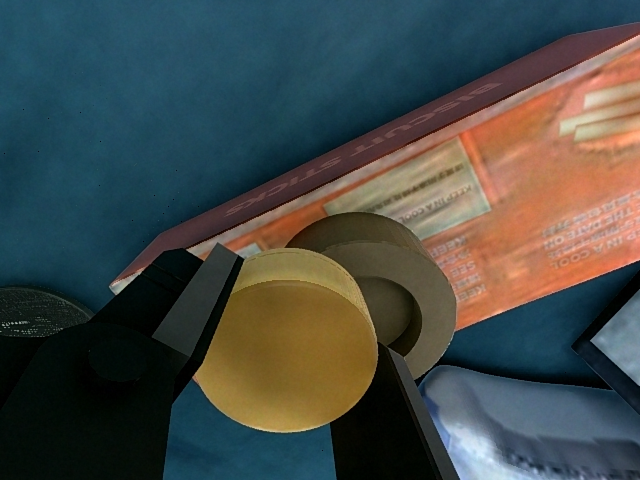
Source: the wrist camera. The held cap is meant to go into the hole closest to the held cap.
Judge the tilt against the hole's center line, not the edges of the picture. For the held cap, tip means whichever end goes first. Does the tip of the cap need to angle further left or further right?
Further right

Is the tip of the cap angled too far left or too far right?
Too far left

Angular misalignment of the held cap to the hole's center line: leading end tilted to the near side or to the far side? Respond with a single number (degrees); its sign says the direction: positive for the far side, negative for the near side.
6

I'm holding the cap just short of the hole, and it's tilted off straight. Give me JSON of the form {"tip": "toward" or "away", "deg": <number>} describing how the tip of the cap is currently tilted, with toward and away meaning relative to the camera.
{"tip": "away", "deg": 6}

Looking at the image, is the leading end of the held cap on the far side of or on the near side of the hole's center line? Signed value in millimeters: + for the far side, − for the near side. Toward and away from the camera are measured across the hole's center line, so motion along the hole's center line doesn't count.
-23

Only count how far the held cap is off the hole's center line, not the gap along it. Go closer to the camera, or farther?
Farther.

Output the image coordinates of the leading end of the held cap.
(288, 320)

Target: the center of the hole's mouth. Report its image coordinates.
(361, 328)

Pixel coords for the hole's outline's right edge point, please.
(422, 323)

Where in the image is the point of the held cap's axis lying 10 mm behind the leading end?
(287, 343)

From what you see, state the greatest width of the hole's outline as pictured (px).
122

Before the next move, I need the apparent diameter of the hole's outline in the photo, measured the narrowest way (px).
97

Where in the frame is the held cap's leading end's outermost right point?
(365, 311)

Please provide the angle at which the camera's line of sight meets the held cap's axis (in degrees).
32

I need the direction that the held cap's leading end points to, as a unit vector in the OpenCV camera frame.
[-0.06, -0.32, 0.95]

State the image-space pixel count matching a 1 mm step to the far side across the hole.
2.3

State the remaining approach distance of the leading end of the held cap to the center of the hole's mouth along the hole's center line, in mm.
22 mm

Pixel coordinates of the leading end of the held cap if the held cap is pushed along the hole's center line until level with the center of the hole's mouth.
(292, 276)

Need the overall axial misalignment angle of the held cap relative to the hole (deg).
6
